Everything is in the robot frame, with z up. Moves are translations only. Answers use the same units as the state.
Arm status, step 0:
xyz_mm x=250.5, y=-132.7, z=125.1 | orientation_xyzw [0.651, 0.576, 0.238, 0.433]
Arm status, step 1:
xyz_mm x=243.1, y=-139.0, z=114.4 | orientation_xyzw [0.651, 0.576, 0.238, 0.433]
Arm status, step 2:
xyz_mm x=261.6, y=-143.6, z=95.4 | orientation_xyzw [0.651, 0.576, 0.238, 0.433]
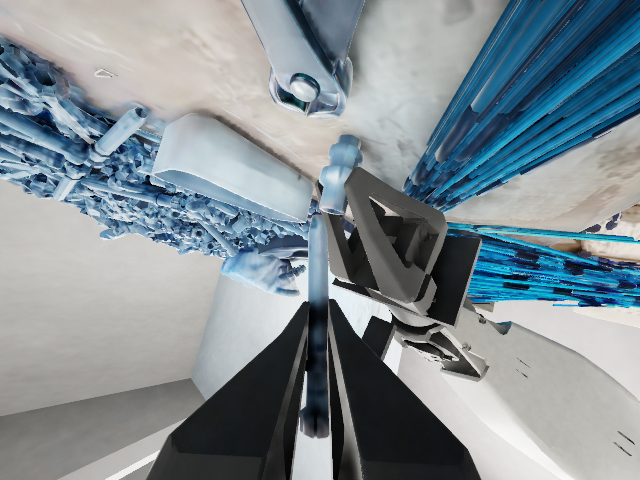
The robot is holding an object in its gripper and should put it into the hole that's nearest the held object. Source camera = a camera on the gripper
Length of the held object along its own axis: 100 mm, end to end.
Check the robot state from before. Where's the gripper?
x=261.6, y=-143.6, z=95.4
